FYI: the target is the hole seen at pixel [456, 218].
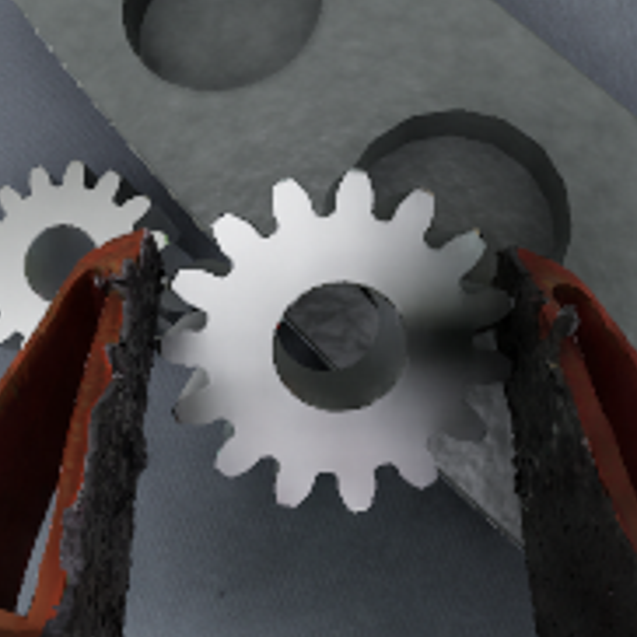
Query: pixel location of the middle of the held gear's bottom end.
(327, 321)
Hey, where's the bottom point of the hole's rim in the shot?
(465, 336)
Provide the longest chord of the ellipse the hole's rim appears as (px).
235 px
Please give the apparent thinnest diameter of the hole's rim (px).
225 px
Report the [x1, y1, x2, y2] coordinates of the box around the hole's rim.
[336, 110, 571, 335]
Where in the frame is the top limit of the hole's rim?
(445, 109)
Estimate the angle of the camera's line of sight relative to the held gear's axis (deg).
8.1°
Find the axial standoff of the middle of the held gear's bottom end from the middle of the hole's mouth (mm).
27 mm
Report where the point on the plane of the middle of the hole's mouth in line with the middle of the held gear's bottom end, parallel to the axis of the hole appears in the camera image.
(334, 339)
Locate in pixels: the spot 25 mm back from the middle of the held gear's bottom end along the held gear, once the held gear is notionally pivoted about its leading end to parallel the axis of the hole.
(317, 296)
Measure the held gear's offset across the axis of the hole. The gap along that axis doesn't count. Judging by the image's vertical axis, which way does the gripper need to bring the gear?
Up
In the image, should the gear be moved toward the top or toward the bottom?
Top
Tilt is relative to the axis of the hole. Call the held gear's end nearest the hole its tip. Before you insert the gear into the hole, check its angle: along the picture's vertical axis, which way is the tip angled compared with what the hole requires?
Up
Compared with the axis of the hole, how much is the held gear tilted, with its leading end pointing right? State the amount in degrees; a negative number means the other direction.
-5.9
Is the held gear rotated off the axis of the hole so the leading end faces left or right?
left
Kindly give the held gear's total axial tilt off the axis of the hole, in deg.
15.5°
